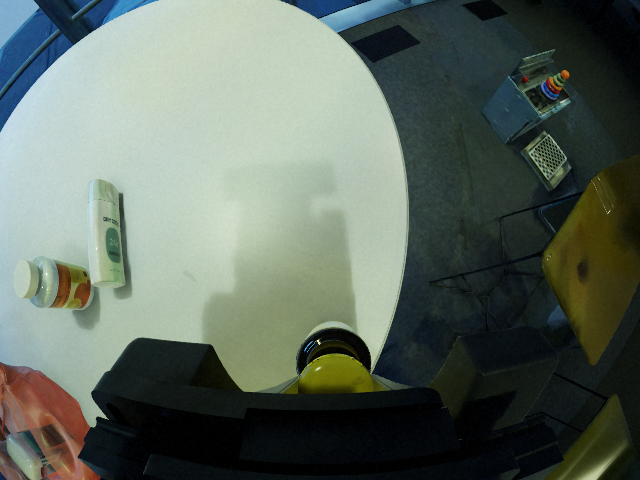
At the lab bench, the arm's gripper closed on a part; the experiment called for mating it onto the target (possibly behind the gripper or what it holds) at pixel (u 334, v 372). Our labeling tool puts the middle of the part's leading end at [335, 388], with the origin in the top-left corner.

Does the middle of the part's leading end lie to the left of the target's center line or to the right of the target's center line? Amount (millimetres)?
Right, 0.6 mm

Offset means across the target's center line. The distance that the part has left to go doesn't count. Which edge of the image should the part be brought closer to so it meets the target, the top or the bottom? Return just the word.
top

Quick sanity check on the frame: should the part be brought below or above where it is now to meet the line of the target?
Above

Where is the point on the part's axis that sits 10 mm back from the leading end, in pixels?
[335, 392]

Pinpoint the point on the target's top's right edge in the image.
[361, 372]

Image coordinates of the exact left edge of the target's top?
[306, 372]

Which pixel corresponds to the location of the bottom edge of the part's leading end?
[335, 421]

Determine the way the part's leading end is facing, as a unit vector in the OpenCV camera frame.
[0.04, 0.28, 0.96]

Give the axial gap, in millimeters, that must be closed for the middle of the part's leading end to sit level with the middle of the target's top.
Unclear when looking along the axis: about 0 to 12 mm. A side view would settle it.

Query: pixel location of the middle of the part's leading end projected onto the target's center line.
[334, 376]

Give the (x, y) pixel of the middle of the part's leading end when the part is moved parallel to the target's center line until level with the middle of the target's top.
[335, 384]
